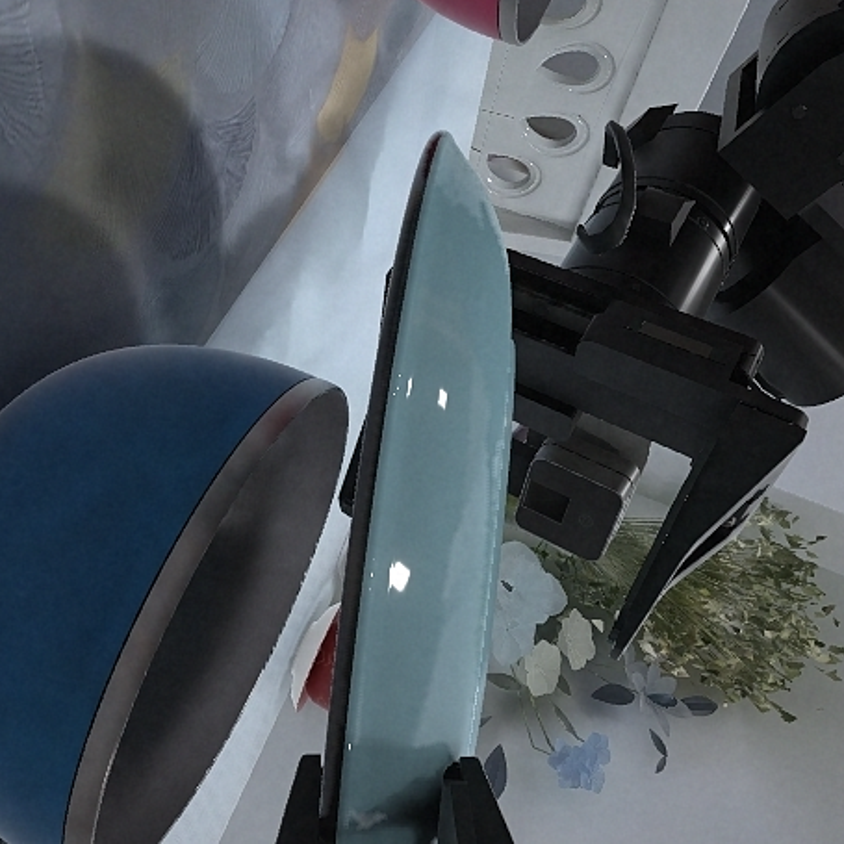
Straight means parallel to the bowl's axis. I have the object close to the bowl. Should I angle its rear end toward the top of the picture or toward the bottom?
Bottom
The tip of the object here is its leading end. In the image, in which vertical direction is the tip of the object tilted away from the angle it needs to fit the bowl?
Down
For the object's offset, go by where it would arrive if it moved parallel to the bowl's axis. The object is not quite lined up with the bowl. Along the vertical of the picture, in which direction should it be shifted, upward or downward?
Downward
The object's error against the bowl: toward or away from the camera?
Toward
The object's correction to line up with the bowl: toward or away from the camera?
Away
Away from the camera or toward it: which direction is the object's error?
Toward the camera.
